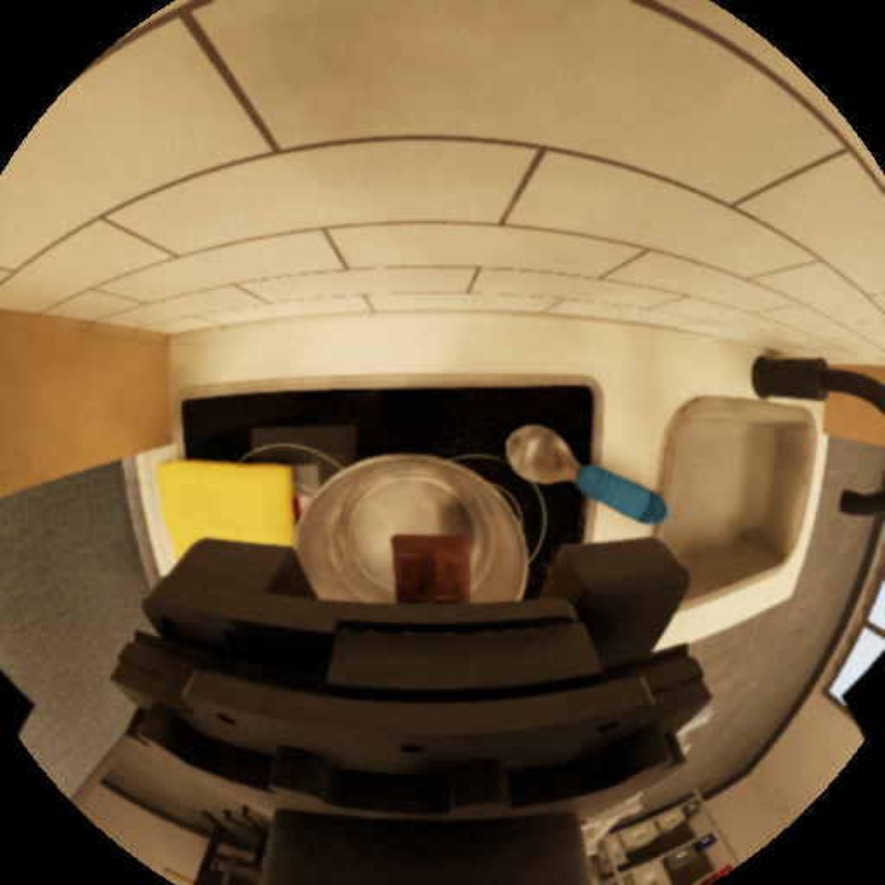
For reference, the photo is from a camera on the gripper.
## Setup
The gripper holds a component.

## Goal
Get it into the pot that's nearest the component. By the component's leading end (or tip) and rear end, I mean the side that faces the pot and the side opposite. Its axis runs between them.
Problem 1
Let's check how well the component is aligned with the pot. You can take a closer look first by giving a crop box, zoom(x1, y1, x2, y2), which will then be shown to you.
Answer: zoom(220, 350, 730, 860)
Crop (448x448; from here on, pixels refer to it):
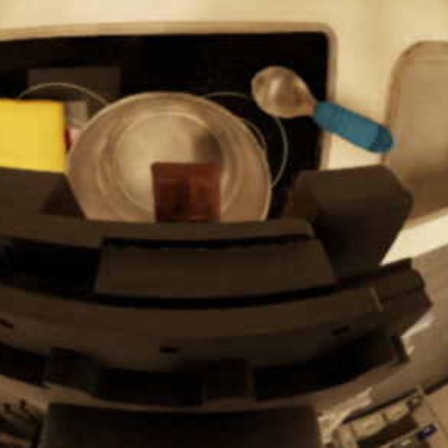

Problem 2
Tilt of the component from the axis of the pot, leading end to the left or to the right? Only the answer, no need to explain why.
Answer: right

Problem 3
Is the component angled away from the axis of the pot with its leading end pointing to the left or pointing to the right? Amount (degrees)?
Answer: 7.4° right

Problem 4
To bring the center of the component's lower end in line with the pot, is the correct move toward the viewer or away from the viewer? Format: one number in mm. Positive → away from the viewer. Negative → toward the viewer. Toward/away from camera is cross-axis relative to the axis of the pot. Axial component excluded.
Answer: -8.0

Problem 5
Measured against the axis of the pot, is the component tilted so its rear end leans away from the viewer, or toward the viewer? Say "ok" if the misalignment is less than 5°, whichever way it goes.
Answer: ok

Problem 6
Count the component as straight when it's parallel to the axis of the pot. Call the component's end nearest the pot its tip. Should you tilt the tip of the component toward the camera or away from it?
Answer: toward

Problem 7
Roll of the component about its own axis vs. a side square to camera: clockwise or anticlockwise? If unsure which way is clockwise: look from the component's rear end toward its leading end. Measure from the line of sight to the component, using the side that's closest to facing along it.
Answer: anticlockwise

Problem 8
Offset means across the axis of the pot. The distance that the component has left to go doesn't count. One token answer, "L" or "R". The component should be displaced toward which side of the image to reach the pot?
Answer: L

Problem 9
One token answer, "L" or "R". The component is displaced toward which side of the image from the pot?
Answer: R
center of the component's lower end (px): (187,224)
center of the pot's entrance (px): (166,199)
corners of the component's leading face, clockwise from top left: (150,161), (220,162), (219,275), (159,273)
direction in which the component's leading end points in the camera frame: [0.07, -0.08, 0.99]
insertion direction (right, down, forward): [-0.06, -0.15, 0.99]
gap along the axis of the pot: 12.7 mm
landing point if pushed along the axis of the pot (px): (186,211)
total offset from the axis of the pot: 13.5 mm
